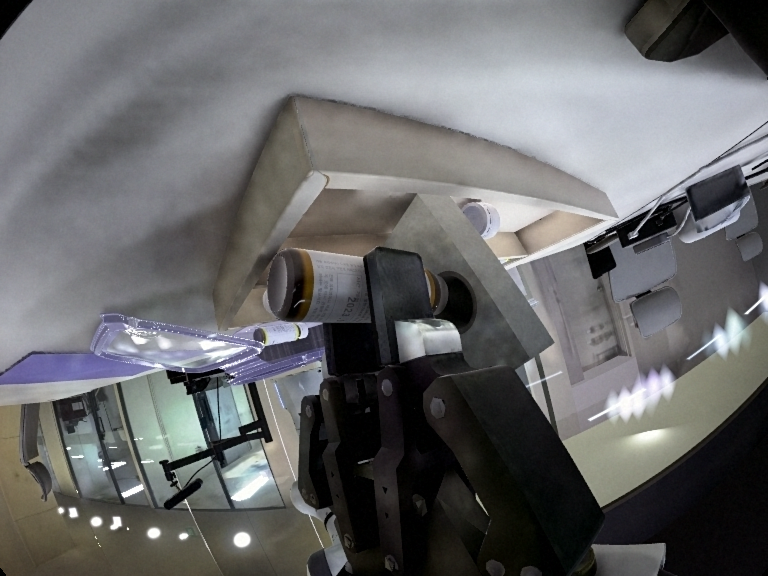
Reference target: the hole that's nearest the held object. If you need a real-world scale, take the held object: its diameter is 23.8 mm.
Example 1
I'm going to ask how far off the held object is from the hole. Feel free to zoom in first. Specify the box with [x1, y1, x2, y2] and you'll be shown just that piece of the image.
[210, 150, 560, 500]
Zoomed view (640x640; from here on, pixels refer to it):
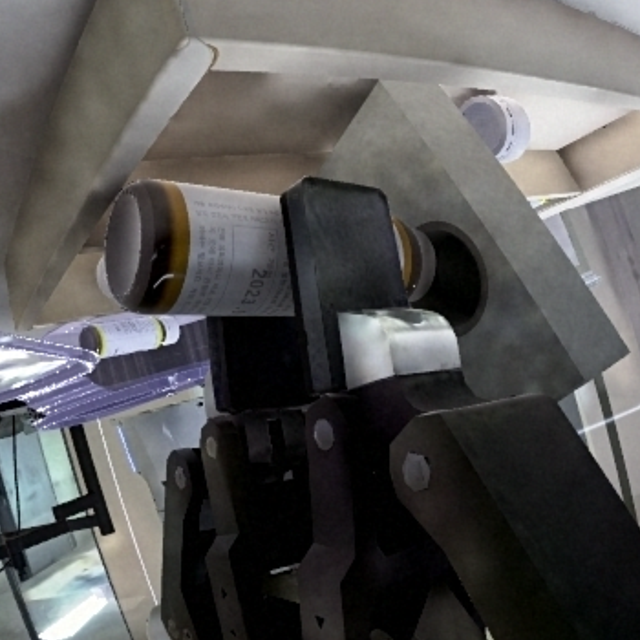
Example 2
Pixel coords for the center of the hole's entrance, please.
[439, 280]
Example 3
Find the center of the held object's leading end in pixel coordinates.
[407, 265]
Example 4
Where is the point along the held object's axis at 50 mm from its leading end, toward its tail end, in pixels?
[226, 252]
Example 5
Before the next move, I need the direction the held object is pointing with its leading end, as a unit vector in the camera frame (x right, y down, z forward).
[0.78, 0.06, 0.62]
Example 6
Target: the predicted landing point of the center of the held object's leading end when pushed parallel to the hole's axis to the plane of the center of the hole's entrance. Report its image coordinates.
[422, 262]
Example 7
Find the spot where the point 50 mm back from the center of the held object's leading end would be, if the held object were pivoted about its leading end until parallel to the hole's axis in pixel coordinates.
[227, 302]
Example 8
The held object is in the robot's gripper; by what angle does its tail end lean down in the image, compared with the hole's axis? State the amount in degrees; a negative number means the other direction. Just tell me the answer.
-11
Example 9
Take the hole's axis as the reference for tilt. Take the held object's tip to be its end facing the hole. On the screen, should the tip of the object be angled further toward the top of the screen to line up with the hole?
Yes
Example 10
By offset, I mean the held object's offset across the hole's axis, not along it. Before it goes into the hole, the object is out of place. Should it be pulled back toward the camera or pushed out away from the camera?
Pulled back
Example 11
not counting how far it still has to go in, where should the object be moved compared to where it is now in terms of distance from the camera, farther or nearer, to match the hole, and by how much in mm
nearer, 4.2 mm
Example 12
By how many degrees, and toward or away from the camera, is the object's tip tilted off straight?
2 degrees, away from the camera.
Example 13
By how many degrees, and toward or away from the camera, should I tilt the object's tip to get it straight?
2 degrees, toward the camera.
